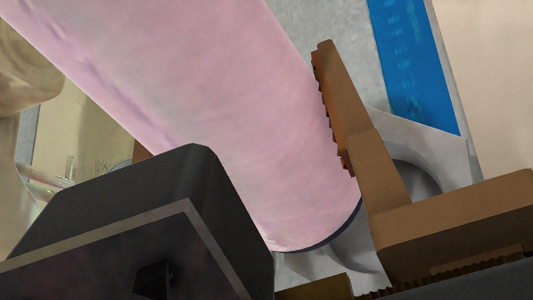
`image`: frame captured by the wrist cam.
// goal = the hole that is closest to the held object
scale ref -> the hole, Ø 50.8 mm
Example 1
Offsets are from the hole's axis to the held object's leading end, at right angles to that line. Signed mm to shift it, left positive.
-20.3 mm

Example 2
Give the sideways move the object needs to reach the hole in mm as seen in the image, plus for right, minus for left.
+20.3 mm

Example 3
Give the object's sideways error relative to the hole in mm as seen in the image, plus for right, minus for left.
-20.3 mm

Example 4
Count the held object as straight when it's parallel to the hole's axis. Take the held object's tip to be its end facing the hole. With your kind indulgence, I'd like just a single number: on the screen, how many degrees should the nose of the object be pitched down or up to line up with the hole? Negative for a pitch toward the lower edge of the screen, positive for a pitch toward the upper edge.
+9°

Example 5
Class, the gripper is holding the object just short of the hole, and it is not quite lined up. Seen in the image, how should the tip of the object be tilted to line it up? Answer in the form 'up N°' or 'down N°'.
up 9°
